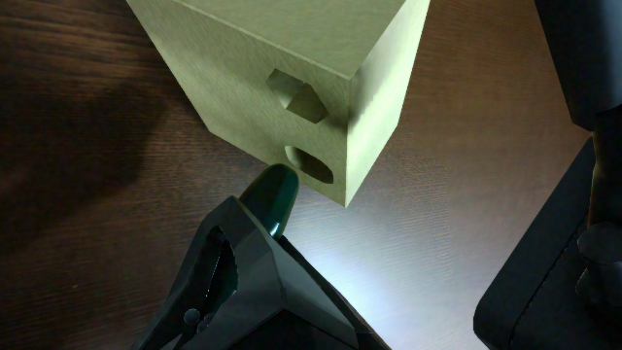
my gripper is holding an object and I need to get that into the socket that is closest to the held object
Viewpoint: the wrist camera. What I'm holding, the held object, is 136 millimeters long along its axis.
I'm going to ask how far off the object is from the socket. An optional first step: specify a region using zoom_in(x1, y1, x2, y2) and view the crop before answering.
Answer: zoom_in(120, 70, 380, 330)
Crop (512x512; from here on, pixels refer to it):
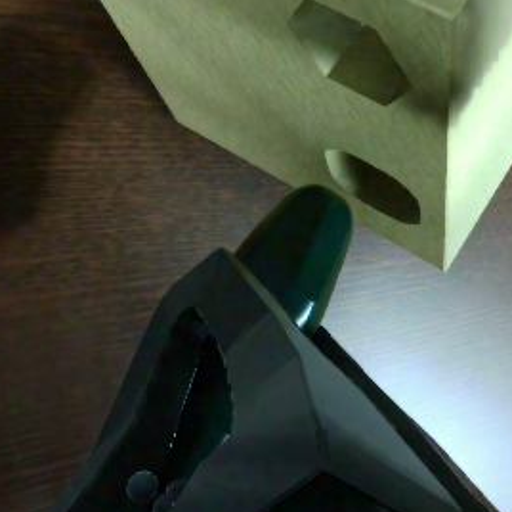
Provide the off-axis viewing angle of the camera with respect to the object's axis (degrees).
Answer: 69
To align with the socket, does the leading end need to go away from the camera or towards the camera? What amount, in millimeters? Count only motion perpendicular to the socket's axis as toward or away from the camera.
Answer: 8.3 mm towards
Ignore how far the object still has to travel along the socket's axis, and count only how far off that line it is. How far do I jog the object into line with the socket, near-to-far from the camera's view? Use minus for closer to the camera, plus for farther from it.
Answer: -8.3 mm
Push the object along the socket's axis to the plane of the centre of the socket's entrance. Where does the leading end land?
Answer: [339, 181]
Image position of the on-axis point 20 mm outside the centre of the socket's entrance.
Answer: [313, 276]
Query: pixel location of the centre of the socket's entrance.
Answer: [373, 188]
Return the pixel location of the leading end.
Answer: [331, 192]
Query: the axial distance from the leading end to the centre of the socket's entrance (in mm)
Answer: 2.9
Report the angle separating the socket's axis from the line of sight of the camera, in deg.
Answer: 71
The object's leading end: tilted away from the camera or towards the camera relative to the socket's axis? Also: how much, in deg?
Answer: 5° away
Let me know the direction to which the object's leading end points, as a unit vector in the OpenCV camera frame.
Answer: [0.44, -0.82, 0.37]
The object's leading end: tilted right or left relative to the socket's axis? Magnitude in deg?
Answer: 5° left
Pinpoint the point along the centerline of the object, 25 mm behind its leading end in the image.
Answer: [268, 303]
